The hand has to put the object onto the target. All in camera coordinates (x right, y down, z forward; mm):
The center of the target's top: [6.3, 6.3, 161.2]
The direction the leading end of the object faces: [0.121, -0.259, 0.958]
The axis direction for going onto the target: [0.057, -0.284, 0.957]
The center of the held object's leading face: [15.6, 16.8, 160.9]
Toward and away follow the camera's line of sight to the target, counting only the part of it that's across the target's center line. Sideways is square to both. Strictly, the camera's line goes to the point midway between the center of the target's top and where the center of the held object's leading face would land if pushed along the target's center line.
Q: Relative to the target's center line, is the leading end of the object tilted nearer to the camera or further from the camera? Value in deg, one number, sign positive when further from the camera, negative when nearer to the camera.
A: 1
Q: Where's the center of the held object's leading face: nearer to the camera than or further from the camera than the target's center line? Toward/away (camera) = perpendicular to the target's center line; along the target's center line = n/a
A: Further
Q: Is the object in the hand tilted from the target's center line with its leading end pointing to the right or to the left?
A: Right
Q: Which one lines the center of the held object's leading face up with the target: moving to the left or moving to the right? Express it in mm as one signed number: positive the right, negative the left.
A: -9.0
